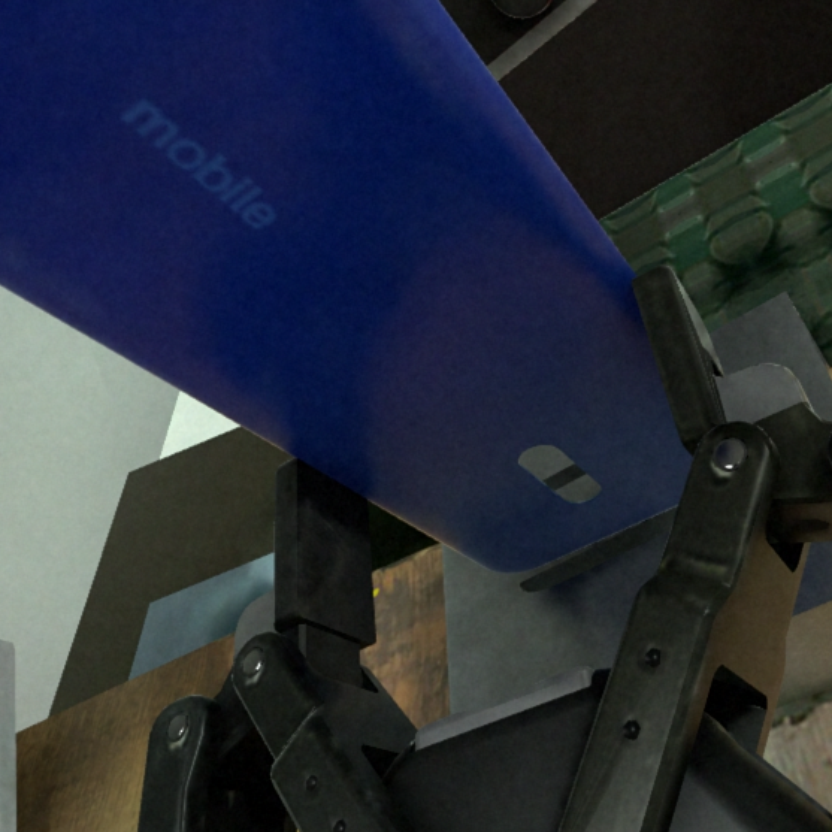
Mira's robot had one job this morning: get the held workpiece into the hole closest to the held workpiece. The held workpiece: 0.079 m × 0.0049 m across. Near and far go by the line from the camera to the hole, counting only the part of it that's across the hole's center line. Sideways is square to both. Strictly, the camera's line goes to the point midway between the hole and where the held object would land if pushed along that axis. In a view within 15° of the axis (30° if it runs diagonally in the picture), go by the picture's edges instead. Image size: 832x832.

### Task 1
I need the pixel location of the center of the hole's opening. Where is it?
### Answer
[645, 531]
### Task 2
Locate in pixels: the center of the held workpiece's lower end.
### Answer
[627, 523]
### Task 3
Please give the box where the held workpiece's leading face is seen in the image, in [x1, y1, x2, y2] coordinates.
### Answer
[516, 461, 749, 572]
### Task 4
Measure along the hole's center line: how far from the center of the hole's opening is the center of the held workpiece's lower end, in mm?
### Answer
2.9 mm
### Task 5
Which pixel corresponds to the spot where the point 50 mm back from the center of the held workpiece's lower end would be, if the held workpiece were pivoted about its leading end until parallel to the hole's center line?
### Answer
[515, 425]
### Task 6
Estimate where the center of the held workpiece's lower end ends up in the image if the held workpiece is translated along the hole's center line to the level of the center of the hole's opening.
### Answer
[632, 528]
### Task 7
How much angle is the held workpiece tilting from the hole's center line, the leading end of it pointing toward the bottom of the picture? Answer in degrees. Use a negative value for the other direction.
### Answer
-1
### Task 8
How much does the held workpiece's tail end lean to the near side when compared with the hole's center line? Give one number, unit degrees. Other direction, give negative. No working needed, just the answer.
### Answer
+6
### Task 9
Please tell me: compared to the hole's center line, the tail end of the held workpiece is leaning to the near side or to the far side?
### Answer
near side
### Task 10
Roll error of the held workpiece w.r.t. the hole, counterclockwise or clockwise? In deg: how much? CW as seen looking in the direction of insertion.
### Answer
clockwise, 1°
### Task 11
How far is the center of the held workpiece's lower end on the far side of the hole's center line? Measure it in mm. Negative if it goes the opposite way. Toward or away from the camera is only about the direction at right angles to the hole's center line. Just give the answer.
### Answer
+4.1
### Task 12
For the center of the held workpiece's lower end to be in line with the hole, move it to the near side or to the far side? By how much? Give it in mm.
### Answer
near side, 4.1 mm
